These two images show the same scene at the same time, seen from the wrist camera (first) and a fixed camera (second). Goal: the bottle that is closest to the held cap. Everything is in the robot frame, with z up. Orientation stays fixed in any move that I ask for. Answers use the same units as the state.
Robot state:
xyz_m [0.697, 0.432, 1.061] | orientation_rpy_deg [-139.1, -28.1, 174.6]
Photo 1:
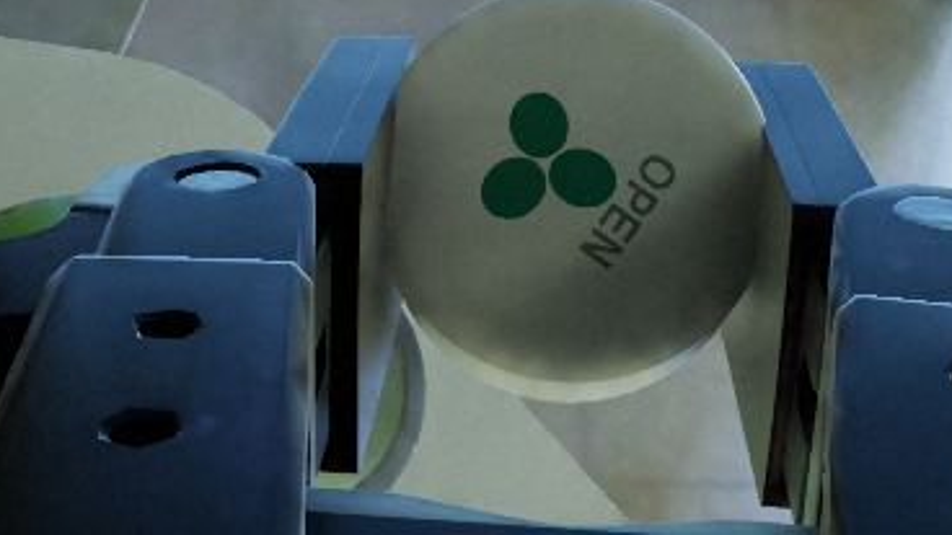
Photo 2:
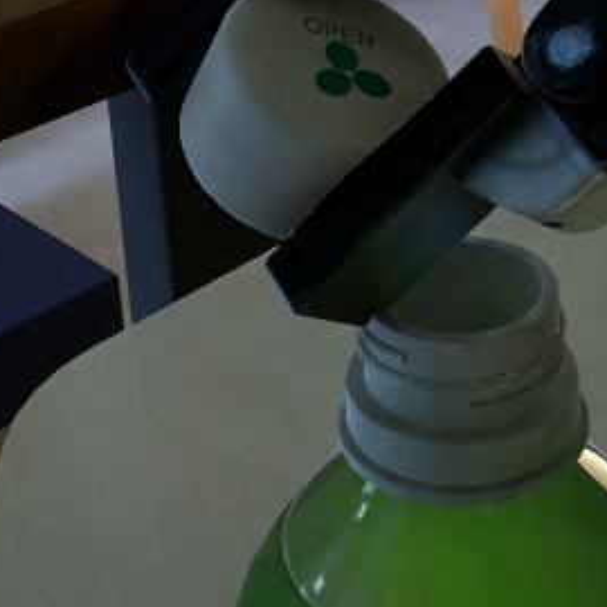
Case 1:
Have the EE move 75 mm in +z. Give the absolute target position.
[0.697, 0.432, 1.136]
